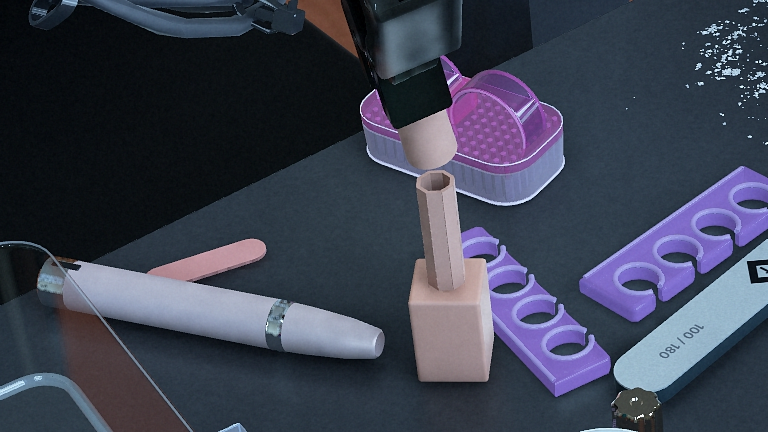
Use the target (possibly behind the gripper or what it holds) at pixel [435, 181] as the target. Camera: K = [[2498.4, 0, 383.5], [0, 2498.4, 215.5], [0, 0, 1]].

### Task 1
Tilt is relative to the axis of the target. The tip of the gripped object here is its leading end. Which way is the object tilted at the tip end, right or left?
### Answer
Right
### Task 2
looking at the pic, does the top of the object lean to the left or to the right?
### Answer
left
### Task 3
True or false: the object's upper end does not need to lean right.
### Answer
false
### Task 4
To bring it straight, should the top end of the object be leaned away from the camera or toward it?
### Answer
Lean it 7.4 degrees away from the camera.
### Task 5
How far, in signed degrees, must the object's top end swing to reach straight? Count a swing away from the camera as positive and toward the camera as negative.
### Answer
+7.4°
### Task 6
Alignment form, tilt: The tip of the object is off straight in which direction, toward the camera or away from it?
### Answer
The tip is off straight by 7.4° away from the camera.
